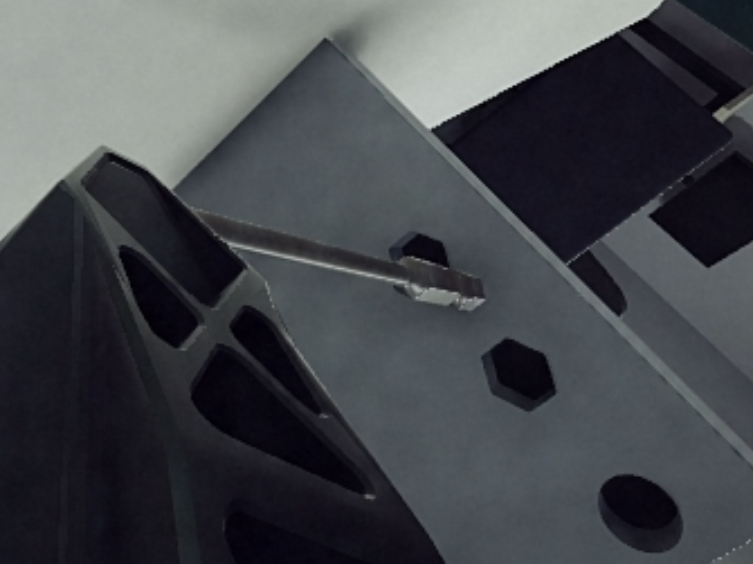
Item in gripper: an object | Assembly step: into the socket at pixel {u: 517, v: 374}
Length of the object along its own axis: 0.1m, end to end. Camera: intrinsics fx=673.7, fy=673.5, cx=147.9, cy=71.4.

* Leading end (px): [468, 291]
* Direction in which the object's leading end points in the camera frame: [0.69, 0.31, 0.65]
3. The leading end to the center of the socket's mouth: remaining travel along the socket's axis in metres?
Can't tell exactly from nearly end-on: roughly 0.0050 to 0.0220 m. A look from the side would help.
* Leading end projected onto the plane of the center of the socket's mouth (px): [478, 287]
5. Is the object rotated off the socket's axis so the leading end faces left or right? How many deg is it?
Right, 10°
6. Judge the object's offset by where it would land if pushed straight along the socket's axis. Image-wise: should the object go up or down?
Down
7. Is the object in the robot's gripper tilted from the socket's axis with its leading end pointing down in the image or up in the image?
Down
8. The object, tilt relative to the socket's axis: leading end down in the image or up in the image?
Down
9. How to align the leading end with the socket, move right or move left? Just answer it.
Right
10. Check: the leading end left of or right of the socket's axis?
Left
